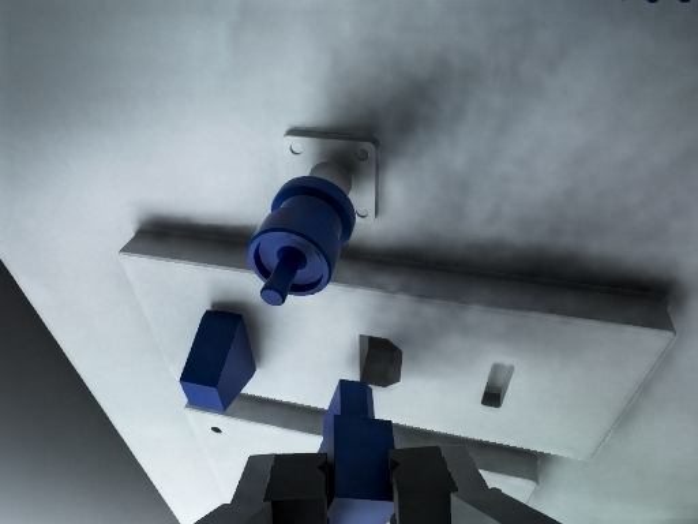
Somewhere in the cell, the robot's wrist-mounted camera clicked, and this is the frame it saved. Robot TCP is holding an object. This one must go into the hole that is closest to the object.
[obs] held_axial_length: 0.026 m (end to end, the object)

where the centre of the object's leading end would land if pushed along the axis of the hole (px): (356, 370)
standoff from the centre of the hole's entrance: 9 mm

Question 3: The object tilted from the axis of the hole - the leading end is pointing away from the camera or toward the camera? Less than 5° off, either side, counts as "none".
none

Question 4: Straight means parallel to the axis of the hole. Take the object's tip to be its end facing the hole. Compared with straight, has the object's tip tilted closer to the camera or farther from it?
Farther from the camera.

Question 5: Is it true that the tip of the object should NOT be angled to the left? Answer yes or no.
yes
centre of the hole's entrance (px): (378, 363)
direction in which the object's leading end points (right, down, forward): [-0.04, -0.63, 0.78]
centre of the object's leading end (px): (347, 402)
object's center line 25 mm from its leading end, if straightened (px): (318, 516)

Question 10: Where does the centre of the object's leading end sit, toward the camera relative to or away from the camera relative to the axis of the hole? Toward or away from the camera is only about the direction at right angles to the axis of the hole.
away
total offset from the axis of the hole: 7 mm
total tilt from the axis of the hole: 15.4°
